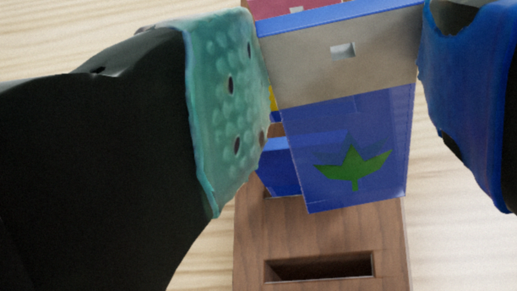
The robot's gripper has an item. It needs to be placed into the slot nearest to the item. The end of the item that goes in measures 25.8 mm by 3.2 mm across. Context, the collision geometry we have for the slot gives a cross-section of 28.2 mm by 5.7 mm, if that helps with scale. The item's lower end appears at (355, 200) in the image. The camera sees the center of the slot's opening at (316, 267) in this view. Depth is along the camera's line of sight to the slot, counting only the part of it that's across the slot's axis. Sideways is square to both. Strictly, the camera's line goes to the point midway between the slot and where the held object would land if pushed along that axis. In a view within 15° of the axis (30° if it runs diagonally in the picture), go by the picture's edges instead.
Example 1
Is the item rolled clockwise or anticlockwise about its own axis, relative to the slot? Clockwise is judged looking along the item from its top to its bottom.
Anticlockwise
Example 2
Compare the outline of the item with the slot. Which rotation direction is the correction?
Clockwise
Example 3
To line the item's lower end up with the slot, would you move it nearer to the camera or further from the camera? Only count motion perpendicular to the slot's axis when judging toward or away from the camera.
Nearer
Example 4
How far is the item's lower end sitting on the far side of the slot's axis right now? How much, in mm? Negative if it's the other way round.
10.8
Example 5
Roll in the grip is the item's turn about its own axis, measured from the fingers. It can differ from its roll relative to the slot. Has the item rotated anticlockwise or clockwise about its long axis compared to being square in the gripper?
Anticlockwise
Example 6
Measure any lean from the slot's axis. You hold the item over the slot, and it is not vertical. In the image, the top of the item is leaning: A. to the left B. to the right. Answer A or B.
B
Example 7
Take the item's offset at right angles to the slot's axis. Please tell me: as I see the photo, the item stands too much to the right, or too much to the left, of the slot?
Too much to the right
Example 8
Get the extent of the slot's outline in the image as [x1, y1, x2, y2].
[263, 251, 373, 283]
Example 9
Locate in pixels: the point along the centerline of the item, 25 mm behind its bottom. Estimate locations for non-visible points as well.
(351, 157)
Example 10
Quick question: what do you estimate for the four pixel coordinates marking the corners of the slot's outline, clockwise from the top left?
(263, 259), (371, 251), (373, 276), (263, 283)
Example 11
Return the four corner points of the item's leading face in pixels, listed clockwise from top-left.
(306, 203), (402, 185), (405, 196), (308, 214)
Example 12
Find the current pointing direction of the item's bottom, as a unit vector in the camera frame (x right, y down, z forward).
[0.16, 0.47, 0.87]
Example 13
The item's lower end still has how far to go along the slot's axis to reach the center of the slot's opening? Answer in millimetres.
4.1 mm
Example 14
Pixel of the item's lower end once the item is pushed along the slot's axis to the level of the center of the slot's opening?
(357, 205)
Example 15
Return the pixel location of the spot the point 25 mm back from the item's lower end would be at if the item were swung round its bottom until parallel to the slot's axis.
(341, 159)
